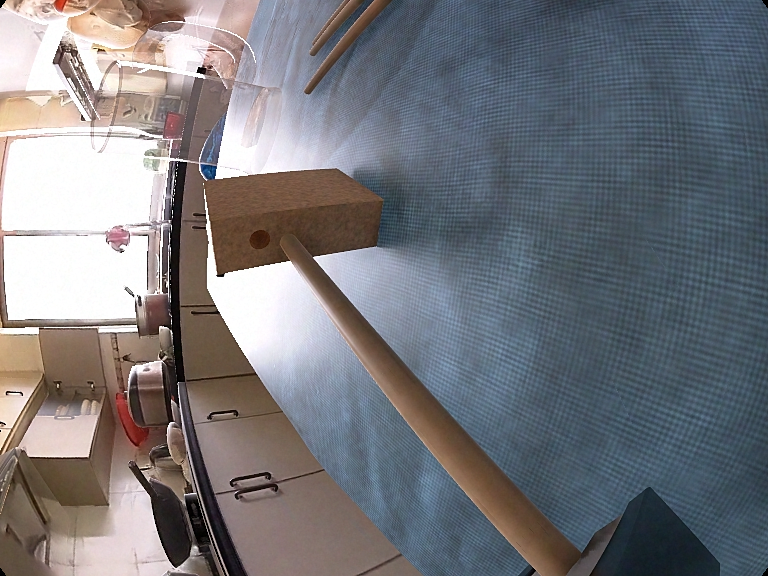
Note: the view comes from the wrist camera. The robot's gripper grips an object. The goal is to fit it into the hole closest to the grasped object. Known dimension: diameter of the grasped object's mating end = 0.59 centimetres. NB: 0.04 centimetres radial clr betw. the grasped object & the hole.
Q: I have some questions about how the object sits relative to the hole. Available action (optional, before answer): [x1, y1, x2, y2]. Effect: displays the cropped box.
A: [220, 190, 340, 310]
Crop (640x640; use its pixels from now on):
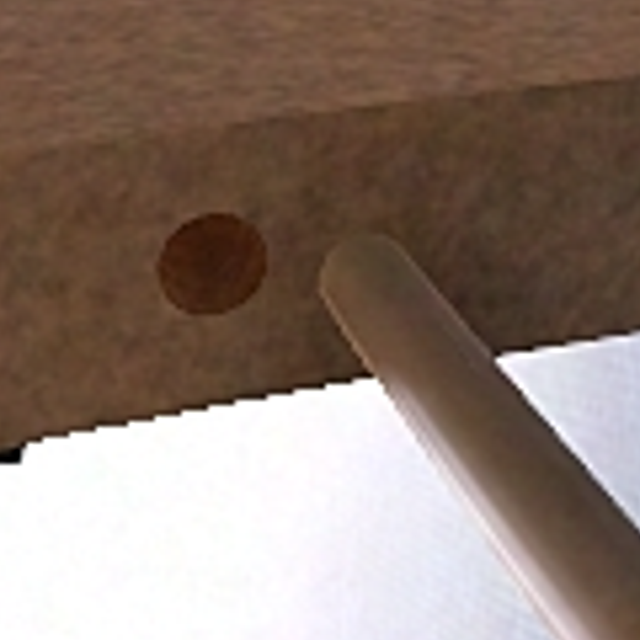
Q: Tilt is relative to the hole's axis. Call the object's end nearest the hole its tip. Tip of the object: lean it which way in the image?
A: Right
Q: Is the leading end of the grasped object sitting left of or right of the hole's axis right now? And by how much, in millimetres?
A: 7.1 mm right
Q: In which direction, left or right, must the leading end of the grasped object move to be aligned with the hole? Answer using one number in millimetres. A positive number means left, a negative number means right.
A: 7.1
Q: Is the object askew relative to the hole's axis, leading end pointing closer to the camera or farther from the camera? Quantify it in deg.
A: 2.0 deg closer
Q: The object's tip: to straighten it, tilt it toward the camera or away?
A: Away, by 2.0°.
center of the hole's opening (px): (212, 265)
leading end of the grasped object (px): (359, 270)
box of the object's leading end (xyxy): [315, 228, 402, 311]
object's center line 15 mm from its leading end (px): (461, 407)
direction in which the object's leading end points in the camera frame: [-0.55, -0.55, 0.63]
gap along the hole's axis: 6.6 mm
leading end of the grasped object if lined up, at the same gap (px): (237, 318)
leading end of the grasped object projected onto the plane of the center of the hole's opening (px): (328, 220)
